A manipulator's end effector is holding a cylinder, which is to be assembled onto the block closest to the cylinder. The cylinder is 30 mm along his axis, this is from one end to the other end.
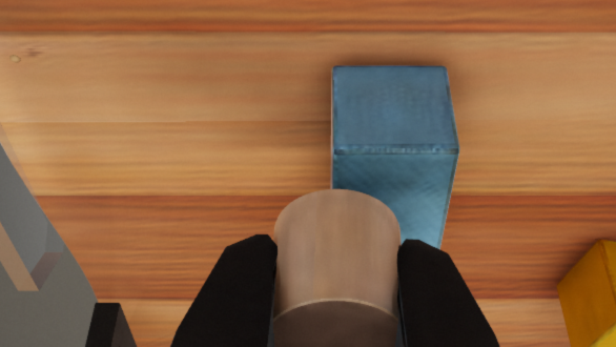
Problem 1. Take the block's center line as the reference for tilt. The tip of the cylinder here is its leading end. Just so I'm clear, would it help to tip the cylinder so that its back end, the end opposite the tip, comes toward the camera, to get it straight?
No
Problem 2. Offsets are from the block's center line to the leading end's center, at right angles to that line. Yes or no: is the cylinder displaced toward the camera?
Yes
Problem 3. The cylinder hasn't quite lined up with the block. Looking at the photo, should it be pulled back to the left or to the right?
It should be pulled back to the right.
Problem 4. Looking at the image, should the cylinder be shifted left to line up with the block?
No
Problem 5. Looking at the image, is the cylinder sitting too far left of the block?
Yes
